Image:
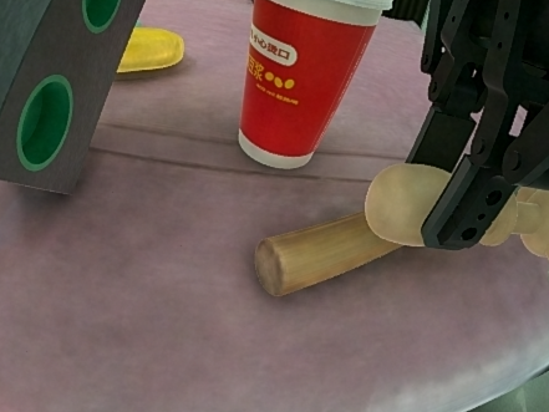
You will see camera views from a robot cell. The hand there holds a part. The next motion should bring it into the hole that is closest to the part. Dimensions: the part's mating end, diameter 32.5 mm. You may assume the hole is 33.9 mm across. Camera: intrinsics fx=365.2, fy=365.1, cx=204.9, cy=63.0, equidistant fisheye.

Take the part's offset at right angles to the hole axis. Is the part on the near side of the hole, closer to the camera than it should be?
No
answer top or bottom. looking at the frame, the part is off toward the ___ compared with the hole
top
